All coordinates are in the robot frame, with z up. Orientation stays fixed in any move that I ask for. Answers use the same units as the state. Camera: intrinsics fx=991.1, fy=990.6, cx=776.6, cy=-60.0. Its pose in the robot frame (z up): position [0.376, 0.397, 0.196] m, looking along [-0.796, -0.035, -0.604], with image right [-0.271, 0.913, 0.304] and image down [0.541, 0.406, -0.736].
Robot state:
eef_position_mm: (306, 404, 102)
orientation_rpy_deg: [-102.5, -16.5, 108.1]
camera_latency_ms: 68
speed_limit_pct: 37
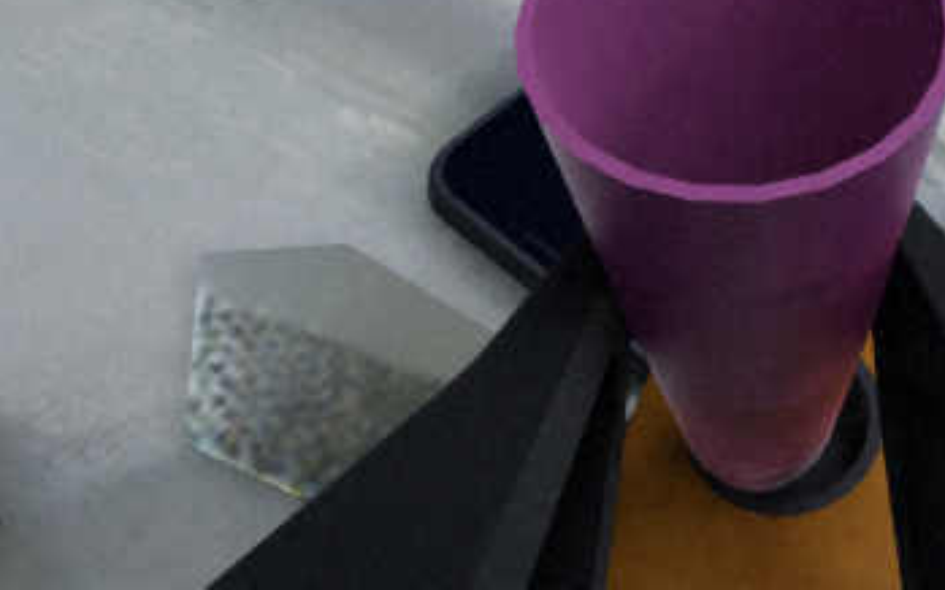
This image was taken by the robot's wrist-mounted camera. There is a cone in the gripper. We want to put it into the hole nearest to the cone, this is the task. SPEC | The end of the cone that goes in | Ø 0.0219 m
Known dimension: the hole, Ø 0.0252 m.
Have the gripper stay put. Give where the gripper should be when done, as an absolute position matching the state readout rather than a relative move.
(306, 404, 102)
